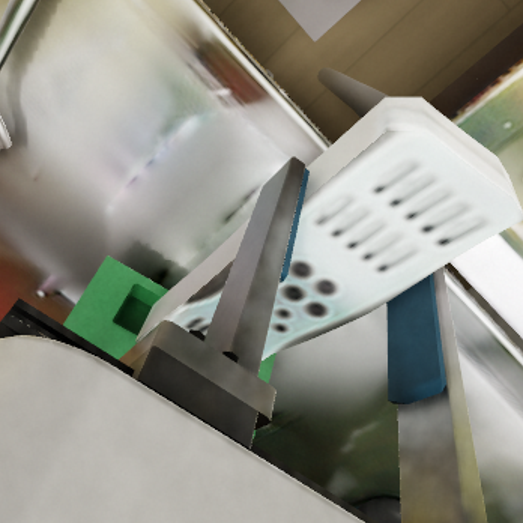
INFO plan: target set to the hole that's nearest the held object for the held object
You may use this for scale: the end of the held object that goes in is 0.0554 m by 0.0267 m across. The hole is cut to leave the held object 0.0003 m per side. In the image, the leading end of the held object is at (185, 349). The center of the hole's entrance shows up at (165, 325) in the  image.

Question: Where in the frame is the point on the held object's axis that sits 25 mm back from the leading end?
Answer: (209, 331)
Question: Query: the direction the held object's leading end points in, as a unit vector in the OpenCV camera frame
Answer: [-0.54, 0.58, 0.61]
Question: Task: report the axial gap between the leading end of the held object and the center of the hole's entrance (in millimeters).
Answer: 6.1
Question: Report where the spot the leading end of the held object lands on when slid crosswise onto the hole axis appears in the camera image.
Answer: (169, 321)
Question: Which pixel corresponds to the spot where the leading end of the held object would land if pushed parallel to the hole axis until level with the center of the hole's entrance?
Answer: (181, 352)
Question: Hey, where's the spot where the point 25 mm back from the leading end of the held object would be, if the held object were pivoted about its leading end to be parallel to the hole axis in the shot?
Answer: (202, 335)
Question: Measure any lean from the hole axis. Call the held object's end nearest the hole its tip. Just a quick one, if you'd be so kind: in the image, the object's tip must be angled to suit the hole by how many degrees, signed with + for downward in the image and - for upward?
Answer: -6°
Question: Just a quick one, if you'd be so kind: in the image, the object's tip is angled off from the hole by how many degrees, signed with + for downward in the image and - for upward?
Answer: +6°
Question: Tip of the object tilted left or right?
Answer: Left
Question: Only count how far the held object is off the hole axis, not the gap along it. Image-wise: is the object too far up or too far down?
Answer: Too far down
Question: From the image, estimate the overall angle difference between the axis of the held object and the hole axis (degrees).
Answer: 11
